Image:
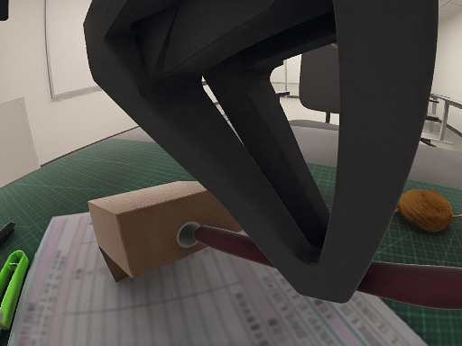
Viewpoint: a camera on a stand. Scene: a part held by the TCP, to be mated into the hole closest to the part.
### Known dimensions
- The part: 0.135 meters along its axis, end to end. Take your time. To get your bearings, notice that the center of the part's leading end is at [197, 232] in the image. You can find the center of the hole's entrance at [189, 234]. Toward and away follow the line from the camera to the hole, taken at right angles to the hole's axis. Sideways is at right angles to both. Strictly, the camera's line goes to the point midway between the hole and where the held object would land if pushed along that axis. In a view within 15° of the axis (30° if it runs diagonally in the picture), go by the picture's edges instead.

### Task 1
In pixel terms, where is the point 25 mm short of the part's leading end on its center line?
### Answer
[245, 247]
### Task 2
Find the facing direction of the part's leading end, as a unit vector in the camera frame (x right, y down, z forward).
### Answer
[-0.71, -0.02, 0.70]
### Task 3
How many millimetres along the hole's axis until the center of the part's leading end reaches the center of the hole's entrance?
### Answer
2.3 mm
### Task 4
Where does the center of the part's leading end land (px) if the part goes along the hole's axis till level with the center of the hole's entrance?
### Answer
[194, 231]
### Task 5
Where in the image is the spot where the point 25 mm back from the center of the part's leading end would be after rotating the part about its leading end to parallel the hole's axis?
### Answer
[244, 244]
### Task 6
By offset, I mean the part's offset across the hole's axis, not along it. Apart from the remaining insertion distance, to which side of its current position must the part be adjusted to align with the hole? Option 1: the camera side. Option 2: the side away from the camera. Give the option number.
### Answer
1
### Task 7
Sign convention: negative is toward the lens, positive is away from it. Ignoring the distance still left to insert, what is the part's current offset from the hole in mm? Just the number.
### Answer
1.8
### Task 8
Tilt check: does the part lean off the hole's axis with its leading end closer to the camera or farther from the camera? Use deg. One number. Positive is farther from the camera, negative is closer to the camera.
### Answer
-1.4
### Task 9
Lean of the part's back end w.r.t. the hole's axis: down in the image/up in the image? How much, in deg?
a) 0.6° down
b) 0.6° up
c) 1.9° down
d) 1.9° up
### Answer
c
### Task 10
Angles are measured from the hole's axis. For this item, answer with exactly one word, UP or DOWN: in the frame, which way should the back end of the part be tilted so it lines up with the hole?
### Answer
UP
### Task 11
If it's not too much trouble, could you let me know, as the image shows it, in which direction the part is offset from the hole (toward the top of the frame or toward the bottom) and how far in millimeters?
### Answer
Toward the top of the frame, 1.8 mm
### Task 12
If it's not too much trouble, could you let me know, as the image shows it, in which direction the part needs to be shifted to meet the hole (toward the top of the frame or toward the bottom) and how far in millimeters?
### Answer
Toward the bottom of the frame, 1.8 mm
